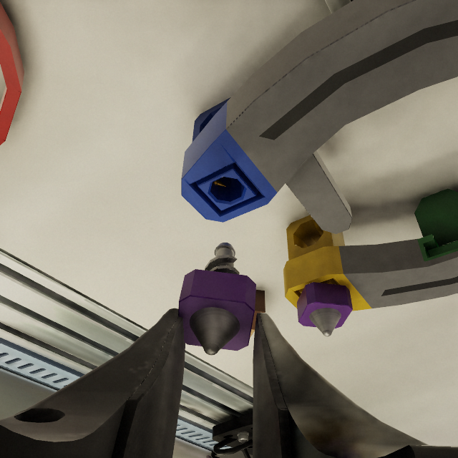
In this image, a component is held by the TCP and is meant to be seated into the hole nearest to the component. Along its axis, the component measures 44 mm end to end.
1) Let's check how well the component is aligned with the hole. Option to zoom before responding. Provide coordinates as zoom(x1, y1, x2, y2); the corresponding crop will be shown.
zoom(120, 110, 360, 350)
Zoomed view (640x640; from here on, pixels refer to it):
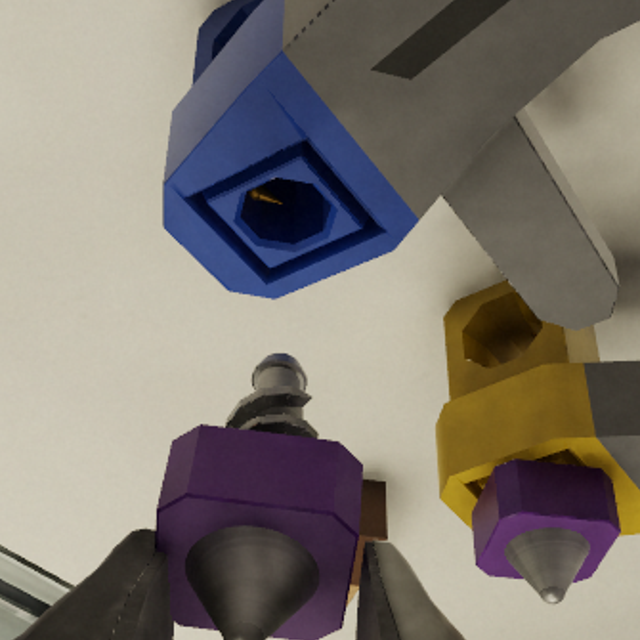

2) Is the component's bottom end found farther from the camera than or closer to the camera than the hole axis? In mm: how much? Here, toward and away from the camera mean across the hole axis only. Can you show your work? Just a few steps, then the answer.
Leading end at x=281, y=367, hole at x=285, y=215
Gap along the axis ≈ 24.5 mm
Pushed straight in, it lands at x=285, y=231
Its miss has a component of 15.9 px farther from the camera
Scale that way ≈ 5.17 px/mm
Offset = 15.9 / 5.17 = 3.1 mm
Answer: 3.1 mm farther

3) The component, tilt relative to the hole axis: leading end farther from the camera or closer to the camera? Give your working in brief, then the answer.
Leading end at x=281, y=367
30 mm back along its center line: x=256, y=543
If it were straight, that would be at x=274, y=575
The difference has a component of 26.6 px closer to the camera
At about 4.74 px/mm, that's 26.6 / 4.74 = 5.6 mm
Its tail end leans asin(5.6 / 30) = 11° that way, so its leading end points farther from the camera
Answer: Farther

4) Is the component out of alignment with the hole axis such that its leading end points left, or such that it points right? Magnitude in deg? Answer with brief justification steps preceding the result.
Leading end at x=281, y=367
30 mm back along its center line: x=256, y=543
If it were straight, that would be at x=274, y=575
The difference has a component of 18.9 px left
At about 9.08 px/mm, that's 18.9 / 9.08 = 2.1 mm
Its tail end leans asin(2.1 / 30) = 4° that way, so its leading end points right
Answer: 4° right

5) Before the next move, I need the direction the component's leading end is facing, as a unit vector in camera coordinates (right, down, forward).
[0.08, -0.61, 0.79]

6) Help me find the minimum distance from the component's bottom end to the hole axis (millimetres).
3.1
